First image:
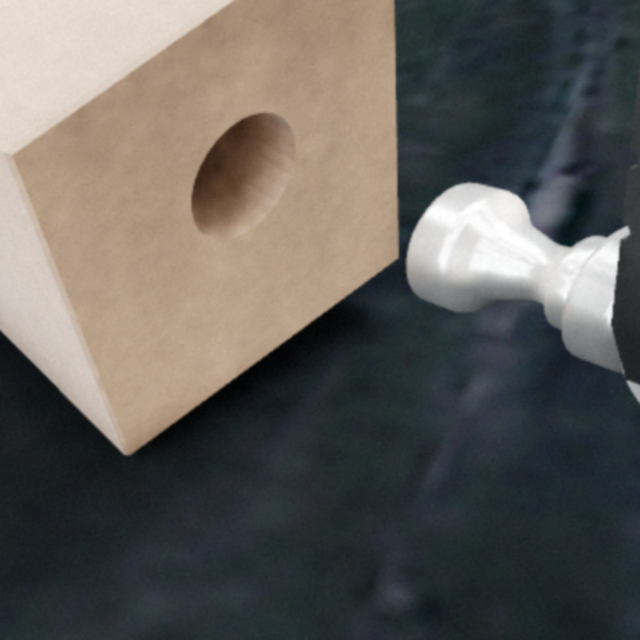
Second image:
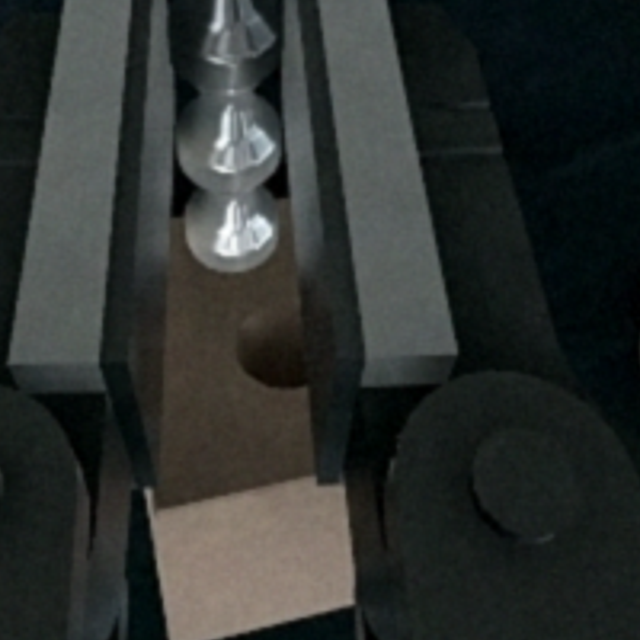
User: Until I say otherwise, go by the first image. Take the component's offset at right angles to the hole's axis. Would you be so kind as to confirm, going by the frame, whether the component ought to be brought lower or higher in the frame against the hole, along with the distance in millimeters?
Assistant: Lower, 4.5 mm
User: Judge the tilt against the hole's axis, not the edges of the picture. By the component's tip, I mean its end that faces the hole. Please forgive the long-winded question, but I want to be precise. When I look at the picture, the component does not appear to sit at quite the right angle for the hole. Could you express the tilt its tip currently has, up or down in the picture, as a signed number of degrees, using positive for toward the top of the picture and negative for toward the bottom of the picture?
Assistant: -9°
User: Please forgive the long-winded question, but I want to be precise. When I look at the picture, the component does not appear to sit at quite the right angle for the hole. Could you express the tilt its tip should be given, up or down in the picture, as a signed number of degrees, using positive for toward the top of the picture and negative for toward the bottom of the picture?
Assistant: +9°
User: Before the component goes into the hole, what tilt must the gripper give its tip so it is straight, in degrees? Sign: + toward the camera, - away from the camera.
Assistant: +8°
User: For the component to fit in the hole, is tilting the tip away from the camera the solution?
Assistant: No
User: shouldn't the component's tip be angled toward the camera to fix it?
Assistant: yes
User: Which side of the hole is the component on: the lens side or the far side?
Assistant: the far side
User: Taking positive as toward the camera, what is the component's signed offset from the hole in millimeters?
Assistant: -4.9 mm
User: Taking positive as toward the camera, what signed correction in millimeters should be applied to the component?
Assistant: +4.9 mm
